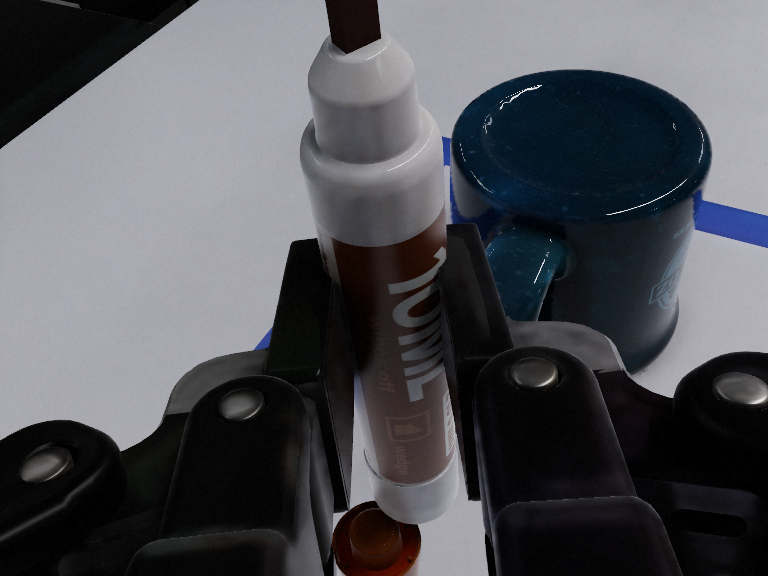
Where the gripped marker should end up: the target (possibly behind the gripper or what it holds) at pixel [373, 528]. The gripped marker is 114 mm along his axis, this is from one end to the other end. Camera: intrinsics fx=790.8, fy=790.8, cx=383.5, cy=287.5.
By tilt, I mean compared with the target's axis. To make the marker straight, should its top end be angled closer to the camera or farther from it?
It should be angled farther from the camera.
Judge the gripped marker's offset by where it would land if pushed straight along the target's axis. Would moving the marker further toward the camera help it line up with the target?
Yes
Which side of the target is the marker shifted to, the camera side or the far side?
The far side, 6.6 mm.
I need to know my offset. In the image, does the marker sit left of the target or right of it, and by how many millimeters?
Right of it, 9.7 mm
